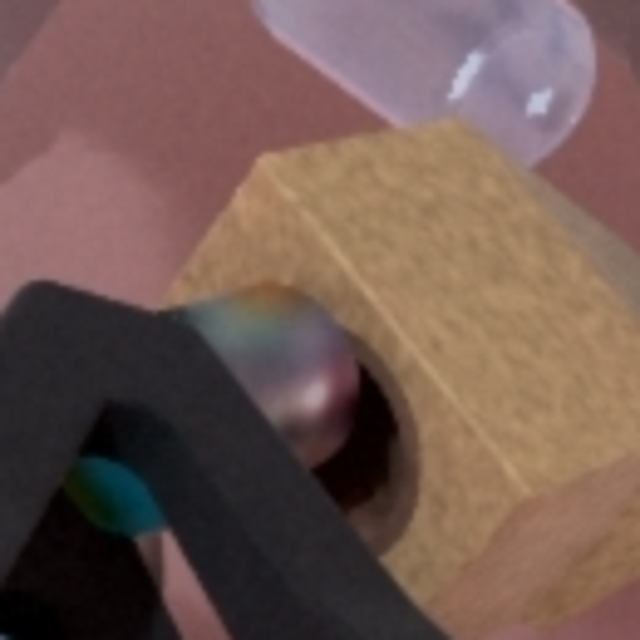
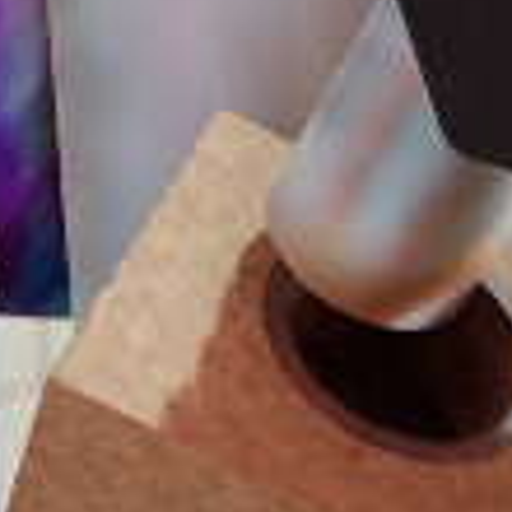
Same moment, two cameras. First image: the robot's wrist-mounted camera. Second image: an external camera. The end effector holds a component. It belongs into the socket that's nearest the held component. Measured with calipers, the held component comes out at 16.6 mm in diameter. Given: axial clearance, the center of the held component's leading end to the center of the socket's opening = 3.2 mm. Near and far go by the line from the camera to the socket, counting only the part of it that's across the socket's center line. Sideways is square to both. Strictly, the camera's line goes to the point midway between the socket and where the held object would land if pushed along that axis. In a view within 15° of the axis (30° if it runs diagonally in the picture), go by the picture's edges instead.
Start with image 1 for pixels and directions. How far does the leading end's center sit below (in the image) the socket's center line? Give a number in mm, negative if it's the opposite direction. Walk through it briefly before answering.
Leading end at [277, 377], socket at [318, 444]
Gap along the axis ≈ 3.2 mm
Pushed straight in, it lands at [301, 369]
Its miss has a component of 76.4 px toward the top of the picture
Scale that way ≈ 11.49 px/mm
Offset = 76.4 / 11.49 = 6.6 mm
Final answer: -6.6
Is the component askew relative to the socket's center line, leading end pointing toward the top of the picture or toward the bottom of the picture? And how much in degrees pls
up, 2 deg
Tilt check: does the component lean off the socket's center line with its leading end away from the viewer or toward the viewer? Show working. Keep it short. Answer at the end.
Leading end at [277, 377]
10 mm back along its center line: [207, 402]
If it were straight, that would be at [194, 401]
The difference has a component of 10.9 px toward the viewer
At about 8.43 px/mm, that's 10.9 / 8.43 = 1.3 mm
Its rear end leans asin(1.3 / 10) = 7° that way, so its leading end points away from the viewer
Final answer: away
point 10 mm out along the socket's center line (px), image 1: [238, 471]
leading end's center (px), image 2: [366, 243]
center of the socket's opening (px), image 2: [407, 334]
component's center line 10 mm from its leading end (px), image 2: [427, 150]
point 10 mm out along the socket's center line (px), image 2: [456, 247]
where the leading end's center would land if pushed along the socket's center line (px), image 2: [352, 269]
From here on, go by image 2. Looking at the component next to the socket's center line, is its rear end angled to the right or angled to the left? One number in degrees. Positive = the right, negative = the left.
5
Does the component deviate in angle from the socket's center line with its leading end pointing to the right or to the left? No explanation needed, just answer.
left
